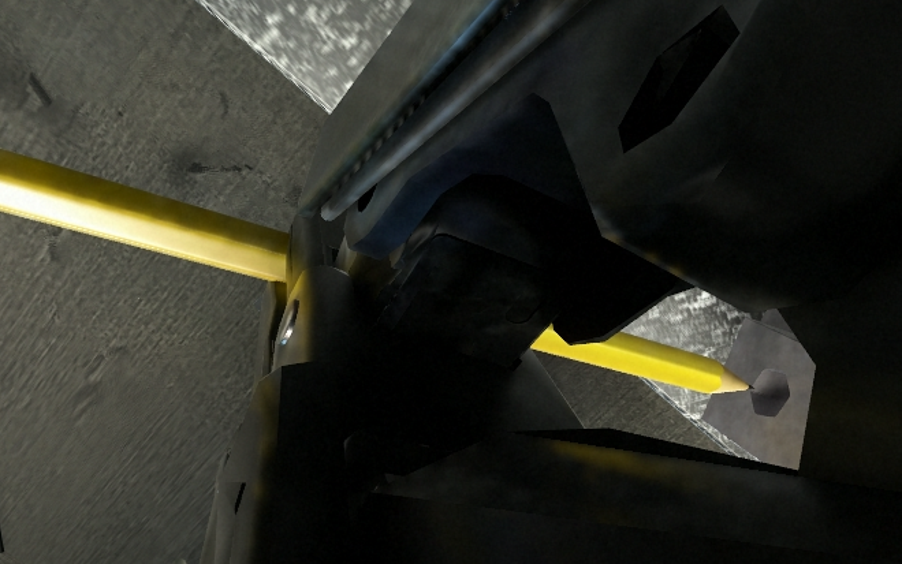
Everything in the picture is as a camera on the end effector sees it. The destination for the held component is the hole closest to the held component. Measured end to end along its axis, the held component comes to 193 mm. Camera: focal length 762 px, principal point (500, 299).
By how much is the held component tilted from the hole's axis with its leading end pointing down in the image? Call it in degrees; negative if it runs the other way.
-1
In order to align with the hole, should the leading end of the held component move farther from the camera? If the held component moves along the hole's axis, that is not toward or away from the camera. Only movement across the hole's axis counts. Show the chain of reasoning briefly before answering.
Leading end at (754, 388), hole at (769, 392)
Gap along the axis ≈ 1.6 mm
Pushed straight in, it lands at (759, 390)
Its miss has a component of 10.2 px farther from the camera
Scale that way ≈ 3.29 px/mm
Offset = 10.2 / 3.29 = 3.1 mm
=> No
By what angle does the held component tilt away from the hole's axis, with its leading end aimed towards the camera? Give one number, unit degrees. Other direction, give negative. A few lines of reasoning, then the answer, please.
Leading end at (754, 388)
50 mm back along its center line: (586, 342)
If it were straight, that would be at (570, 333)
The difference has a component of 15.8 px closer to the camera
At about 2.59 px/mm, that's 15.8 / 2.59 = 6.1 mm
Its rear end leans asin(6.1 / 50) = 7° that way, so its leading end points farther from the camera
=> -7
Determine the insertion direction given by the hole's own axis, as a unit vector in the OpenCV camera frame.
[0.87, 0.27, 0.41]
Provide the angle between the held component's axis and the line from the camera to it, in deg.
40°
